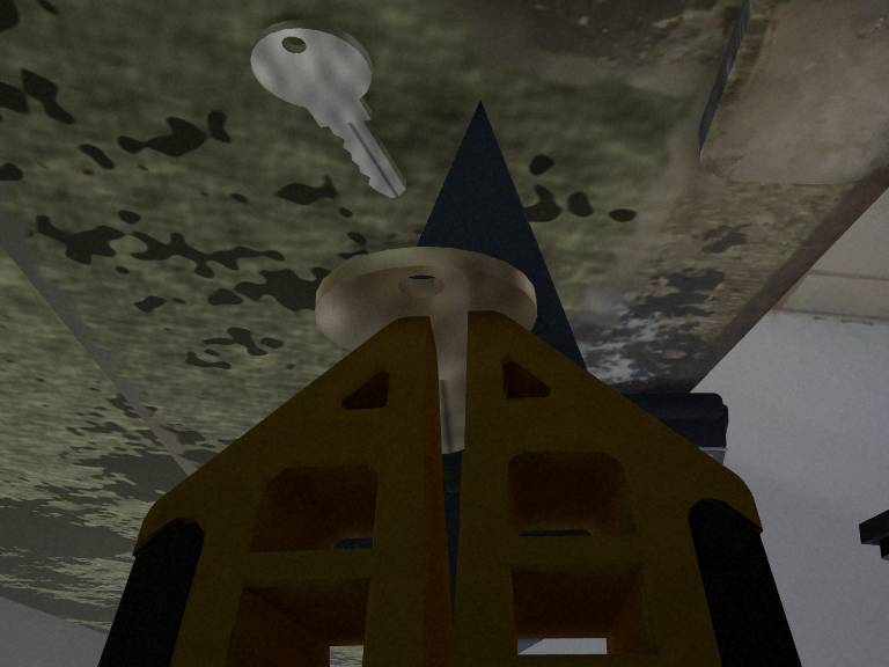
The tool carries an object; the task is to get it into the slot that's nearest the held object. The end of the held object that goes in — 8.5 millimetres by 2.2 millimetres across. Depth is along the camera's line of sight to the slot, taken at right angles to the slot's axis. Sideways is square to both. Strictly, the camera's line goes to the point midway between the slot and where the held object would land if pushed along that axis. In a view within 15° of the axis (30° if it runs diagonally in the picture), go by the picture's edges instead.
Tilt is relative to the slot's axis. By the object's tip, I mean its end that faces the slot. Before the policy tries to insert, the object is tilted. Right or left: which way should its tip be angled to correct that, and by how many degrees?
Right, 6.1 degrees
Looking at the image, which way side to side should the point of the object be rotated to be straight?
Right
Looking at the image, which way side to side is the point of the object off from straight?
Left
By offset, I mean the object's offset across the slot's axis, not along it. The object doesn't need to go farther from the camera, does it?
No, it doesn't.
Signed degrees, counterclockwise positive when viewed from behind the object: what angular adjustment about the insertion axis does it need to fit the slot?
-3.2
